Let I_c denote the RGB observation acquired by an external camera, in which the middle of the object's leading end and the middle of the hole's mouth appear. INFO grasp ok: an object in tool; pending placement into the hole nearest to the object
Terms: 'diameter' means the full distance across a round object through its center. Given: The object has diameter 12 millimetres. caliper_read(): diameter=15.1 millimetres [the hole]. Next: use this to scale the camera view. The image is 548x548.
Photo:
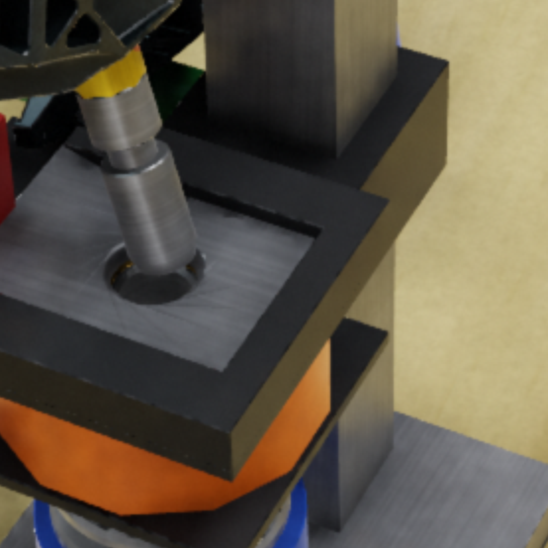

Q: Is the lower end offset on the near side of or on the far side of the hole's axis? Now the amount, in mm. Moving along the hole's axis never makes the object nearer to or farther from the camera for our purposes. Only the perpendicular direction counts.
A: 0.5 mm to the near side
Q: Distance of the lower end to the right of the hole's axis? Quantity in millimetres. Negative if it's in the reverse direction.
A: 2.4
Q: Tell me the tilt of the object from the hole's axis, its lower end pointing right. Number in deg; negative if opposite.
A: 12
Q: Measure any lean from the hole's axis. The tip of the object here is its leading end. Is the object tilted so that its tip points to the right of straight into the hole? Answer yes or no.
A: yes
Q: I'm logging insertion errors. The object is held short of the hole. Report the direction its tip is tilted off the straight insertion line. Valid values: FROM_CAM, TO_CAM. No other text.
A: TO_CAM
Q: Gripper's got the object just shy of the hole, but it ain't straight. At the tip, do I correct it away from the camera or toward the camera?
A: Away
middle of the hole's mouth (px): (153, 268)
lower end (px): (166, 260)
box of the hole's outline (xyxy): [105, 235, 200, 302]
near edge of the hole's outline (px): (155, 303)
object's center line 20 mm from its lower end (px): (134, 158)
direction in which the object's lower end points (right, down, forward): [0.26, 0.86, 0.44]
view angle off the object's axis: 62 degrees
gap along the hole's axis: 2.3 mm
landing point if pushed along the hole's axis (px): (167, 269)
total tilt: 19 degrees
